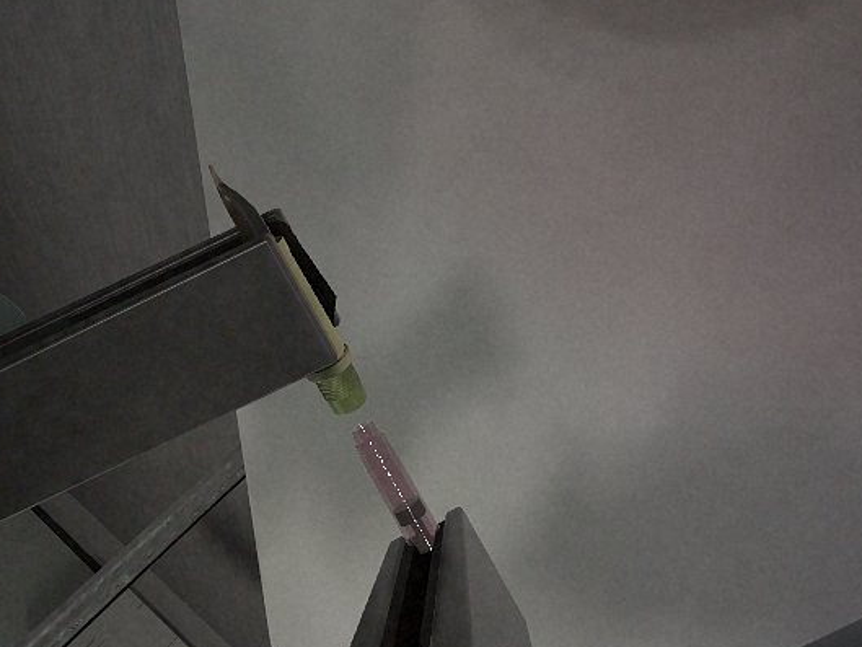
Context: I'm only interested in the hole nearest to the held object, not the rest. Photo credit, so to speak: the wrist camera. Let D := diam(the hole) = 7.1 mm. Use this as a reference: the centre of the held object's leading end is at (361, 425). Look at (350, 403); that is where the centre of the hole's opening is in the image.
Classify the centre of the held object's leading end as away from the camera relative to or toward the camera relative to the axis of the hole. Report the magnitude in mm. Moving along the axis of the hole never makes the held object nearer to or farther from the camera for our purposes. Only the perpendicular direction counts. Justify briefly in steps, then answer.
Leading end at (361, 425), hole at (350, 403)
Gap along the axis ≈ 3.1 mm
Pushed straight in, it lands at (355, 414)
Its miss has a component of 11.4 px toward the camera
Scale that way ≈ 2.11 px/mm
Offset = 11.4 / 2.11 = 5.4 mm
Answer: 5.4 mm toward
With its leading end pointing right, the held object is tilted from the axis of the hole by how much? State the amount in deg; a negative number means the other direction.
-1
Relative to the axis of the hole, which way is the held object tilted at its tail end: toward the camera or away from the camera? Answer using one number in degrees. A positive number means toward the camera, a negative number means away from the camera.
20
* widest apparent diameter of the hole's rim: 32 px
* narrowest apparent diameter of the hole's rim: 15 px
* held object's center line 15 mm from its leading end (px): (395, 485)
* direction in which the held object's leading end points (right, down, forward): [-0.50, -0.87, 0.01]
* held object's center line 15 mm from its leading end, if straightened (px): (390, 477)
